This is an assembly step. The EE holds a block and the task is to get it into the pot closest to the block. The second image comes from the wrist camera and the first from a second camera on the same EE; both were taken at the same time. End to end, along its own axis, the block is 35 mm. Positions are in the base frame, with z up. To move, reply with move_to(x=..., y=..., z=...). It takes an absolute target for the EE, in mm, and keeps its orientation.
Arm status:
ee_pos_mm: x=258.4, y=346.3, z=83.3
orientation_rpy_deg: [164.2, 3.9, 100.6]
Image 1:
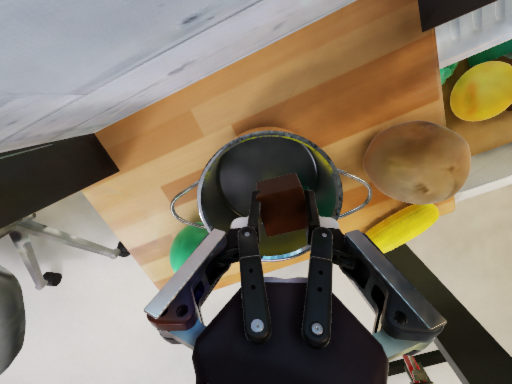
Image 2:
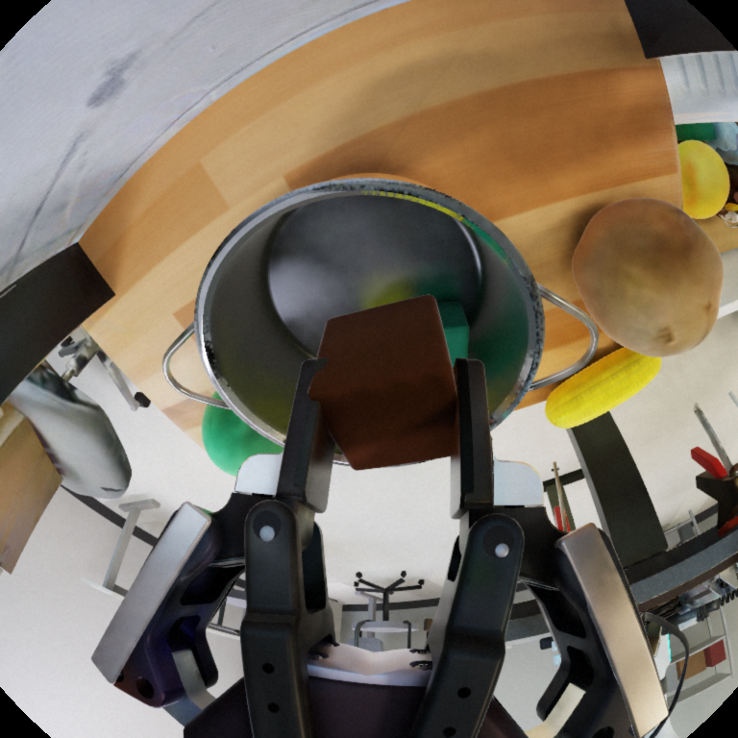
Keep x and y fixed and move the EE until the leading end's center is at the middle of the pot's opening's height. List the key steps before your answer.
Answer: Now at x=258.4, y=346.3, z=83.3
Move by x=0.0, y=0.0, z=-0.7
x: 258.4 + 0.0 = 258.4
y: 346.3 + 0.0 = 346.3
z: 83.3 - 0.7 = 82.6
So: move_to(x=258.4, y=346.3, z=82.6)

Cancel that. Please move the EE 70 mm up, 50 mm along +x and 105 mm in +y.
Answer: move_to(x=308.4, y=451.3, z=153.3)
